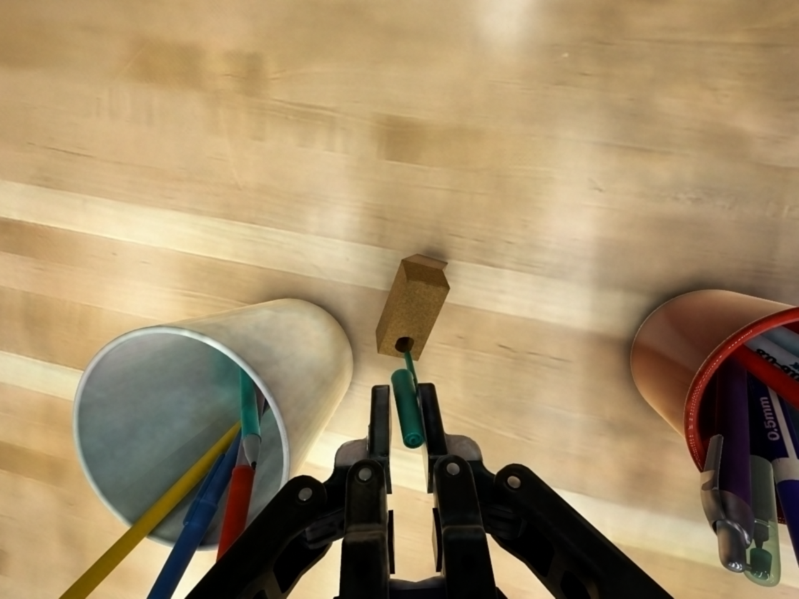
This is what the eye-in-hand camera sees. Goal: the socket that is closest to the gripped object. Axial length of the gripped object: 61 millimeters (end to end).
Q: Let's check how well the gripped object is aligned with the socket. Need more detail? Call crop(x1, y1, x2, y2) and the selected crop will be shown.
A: crop(350, 320, 450, 420)
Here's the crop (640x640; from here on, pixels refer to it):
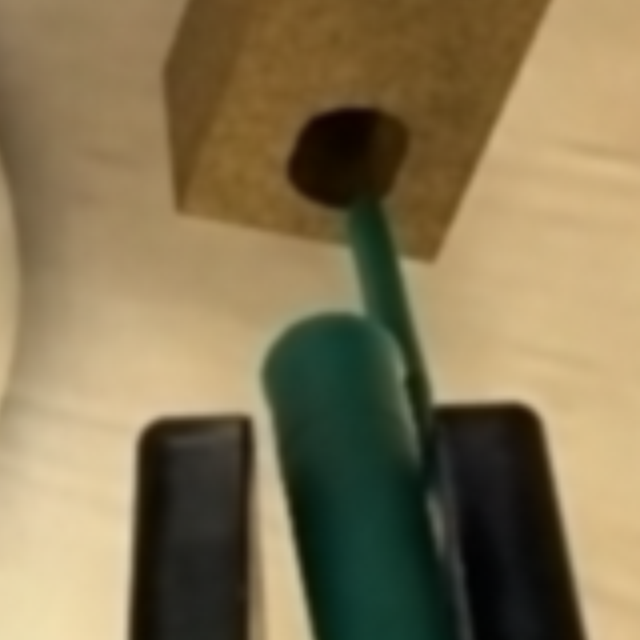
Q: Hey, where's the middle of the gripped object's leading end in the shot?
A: (362, 210)
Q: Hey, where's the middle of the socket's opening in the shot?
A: (347, 158)
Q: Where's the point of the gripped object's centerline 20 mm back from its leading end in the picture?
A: (393, 361)
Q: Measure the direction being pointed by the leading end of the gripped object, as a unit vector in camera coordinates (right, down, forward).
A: [-0.09, -0.41, 0.91]
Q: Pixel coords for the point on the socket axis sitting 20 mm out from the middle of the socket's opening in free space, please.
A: (380, 330)
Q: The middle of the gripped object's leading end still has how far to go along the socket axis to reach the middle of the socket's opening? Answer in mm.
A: 2.0 mm
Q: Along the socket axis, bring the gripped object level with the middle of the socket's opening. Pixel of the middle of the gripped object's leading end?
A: (359, 195)
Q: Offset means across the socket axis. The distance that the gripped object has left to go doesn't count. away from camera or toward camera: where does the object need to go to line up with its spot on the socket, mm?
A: toward camera, 3.8 mm
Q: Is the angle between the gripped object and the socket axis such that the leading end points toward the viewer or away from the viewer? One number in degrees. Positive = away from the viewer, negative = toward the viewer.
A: 7
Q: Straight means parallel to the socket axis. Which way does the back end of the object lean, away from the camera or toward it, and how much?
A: Toward the camera, 7 degrees.
